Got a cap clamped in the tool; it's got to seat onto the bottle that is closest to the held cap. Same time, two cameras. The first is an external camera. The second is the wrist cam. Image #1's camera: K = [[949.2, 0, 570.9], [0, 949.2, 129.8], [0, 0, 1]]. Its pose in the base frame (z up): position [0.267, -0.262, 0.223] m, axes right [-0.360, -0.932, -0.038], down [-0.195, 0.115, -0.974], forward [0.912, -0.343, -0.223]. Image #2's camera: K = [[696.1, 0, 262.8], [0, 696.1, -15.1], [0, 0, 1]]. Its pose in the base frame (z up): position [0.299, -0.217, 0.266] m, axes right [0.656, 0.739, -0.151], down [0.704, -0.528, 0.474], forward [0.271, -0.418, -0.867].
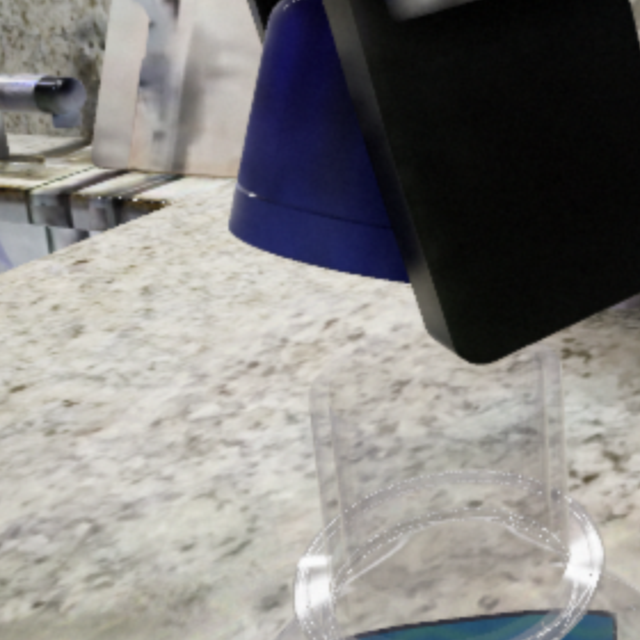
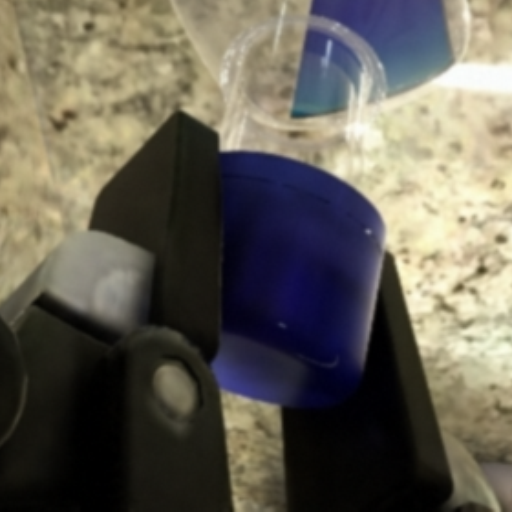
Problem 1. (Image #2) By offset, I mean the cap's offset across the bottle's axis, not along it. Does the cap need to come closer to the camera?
No.
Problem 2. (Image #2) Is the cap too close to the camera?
Yes.
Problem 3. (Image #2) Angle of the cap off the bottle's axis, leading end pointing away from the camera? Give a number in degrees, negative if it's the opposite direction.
-17
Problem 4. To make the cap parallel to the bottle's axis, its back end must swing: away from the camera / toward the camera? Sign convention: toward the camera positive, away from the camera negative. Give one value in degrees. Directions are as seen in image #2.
17
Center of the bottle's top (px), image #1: (437, 378)
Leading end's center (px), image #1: (401, 251)
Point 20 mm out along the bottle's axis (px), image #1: (423, 186)
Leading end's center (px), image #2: (281, 210)
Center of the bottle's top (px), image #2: (288, 160)
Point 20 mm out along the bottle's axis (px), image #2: (271, 256)
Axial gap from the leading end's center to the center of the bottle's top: 15 mm
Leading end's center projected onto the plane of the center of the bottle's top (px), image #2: (292, 143)
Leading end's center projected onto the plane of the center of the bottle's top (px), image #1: (413, 394)
